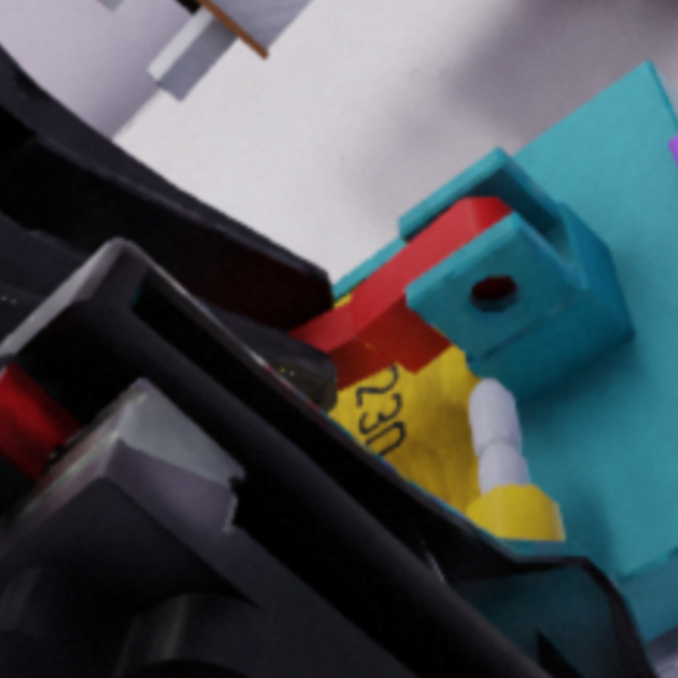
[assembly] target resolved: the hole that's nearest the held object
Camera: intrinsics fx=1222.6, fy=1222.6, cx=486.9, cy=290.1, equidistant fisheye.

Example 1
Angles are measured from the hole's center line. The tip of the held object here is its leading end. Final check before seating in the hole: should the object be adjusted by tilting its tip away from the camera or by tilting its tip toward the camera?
It should be adjusted by tilting its tip 9° toward the camera.
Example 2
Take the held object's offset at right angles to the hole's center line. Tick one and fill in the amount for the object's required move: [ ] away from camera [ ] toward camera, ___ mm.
Toward camera, 5 mm
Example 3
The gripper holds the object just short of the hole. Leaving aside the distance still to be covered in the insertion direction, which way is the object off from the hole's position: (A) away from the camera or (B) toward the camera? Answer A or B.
A
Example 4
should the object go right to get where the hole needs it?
yes
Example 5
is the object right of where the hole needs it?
no
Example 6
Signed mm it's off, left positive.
4 mm
